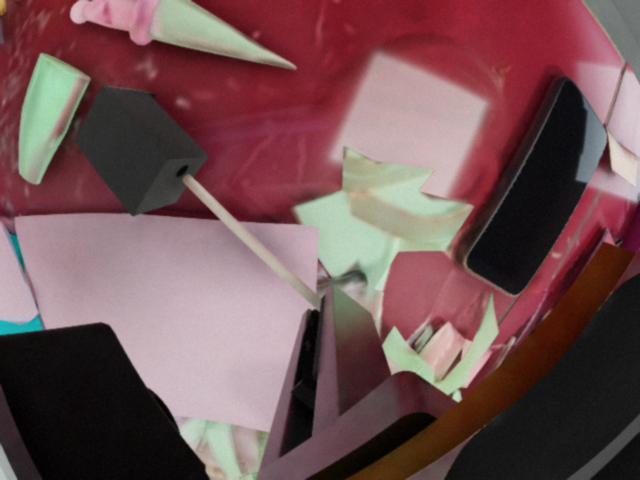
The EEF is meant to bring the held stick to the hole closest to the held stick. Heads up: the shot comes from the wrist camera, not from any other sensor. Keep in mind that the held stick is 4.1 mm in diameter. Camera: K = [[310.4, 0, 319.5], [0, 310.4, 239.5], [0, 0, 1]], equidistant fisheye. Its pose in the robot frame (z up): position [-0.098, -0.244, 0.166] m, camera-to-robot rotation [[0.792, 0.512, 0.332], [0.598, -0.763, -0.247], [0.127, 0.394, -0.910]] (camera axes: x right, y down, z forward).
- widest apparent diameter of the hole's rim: 16 px
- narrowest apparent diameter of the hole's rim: 6 px
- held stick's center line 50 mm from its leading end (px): [270, 260]
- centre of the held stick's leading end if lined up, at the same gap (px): [187, 176]
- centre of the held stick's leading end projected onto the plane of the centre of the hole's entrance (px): [181, 172]
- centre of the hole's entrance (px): [182, 171]
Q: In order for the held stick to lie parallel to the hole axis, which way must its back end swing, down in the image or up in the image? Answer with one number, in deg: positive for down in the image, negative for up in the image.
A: 1
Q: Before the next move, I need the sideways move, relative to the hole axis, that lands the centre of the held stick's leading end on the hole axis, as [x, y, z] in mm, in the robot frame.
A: [0.1, 0.8, 0.0]
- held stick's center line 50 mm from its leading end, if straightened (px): [269, 263]
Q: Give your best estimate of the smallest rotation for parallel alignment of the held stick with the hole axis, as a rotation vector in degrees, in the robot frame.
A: [2, 8, -4]
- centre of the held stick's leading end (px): [185, 177]
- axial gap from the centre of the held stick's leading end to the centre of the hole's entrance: 3 mm
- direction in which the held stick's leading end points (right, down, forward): [-0.74, -0.66, 0.08]
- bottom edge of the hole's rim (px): [176, 176]
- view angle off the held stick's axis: 59 degrees
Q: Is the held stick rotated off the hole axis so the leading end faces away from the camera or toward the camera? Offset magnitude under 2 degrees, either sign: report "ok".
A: away
